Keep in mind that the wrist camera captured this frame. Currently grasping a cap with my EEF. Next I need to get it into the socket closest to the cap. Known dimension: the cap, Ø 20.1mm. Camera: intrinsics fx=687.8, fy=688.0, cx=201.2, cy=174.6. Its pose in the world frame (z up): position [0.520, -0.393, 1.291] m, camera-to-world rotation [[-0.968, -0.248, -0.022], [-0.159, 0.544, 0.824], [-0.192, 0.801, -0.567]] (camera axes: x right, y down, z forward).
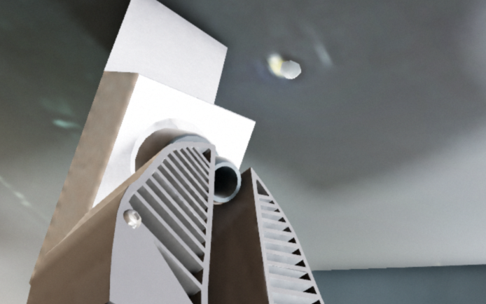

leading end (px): (166, 163)
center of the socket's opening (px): (172, 162)
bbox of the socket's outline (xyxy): [130, 118, 211, 205]
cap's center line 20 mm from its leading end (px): (201, 174)
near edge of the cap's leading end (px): (135, 152)
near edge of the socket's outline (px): (132, 148)
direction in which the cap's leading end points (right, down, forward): [-0.49, -0.16, 0.85]
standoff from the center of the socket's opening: 4.4 mm
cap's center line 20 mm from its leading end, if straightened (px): (196, 173)
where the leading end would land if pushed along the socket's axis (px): (160, 161)
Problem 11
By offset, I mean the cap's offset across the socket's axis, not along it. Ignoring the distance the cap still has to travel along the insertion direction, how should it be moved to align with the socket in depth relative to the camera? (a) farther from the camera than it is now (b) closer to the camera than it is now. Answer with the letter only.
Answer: a
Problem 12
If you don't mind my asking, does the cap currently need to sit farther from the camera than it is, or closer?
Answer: farther
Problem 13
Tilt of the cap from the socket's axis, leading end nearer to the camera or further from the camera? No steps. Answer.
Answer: nearer
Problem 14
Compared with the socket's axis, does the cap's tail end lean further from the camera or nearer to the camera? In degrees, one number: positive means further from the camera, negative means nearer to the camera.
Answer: +4
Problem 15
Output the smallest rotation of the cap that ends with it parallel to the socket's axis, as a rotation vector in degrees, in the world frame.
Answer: [0, 2, 3]
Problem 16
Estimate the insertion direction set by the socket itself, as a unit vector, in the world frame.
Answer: [0.44, 0.72, -0.54]
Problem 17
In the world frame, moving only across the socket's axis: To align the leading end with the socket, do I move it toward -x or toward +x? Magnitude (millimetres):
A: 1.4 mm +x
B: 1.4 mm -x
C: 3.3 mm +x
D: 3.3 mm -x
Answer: D
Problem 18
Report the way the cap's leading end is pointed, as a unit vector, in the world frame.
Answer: [0.50, 0.69, -0.52]
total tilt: 4 degrees
